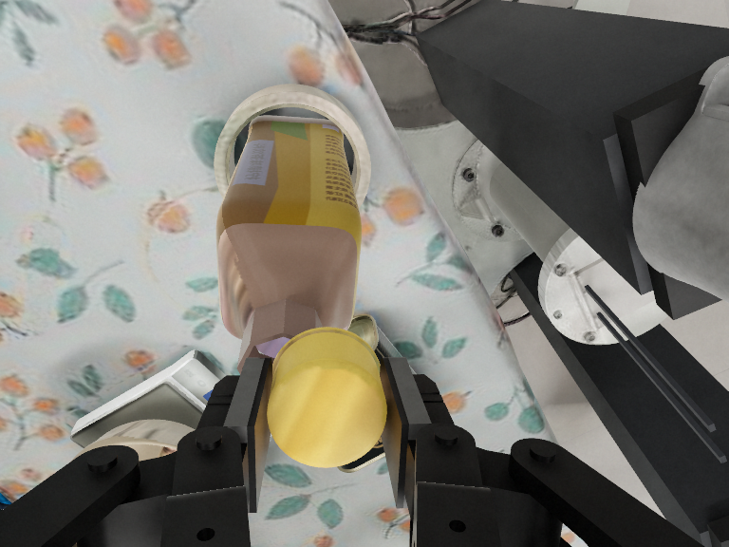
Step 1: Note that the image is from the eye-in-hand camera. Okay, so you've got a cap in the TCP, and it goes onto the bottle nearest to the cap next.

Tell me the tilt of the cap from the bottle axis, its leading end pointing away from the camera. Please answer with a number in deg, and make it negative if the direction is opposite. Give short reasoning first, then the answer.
If it were straight, the cap would be seen about 41° from end-on
It's seen about 25° from end-on
Its back end leans 41 - 25 = 16° closer to the camera, so its leading end points farther from the camera
Answer: 16

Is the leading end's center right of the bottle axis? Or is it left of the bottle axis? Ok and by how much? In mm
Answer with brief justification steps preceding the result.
Leading end at (326, 379), bottle at (282, 369)
Gap along the axis ≈ 5.6 mm
Pushed straight on, it lands at (325, 366)
Its miss has a component of 43.0 px right
Scale that way ≈ 3.34 px/mm
Offset = 43.0 / 3.34 = 12.9 mm
Answer: Right, 12.9 mm

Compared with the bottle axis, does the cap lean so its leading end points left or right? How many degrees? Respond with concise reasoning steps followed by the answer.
Leading end at (326, 379)
20 mm back along its center line: (327, 413)
If it were straight, that would be at (328, 430)
The difference has a component of 1.9 px left
At about 3.88 px/mm, that's 1.9 / 3.88 = 0.5 mm
Its back end leans asin(0.5 / 20) = 1° that way, so its leading end points right
Answer: Right, 1°
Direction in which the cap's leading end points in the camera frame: [-0.08, -0.24, 0.97]
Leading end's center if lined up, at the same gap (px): (282, 382)
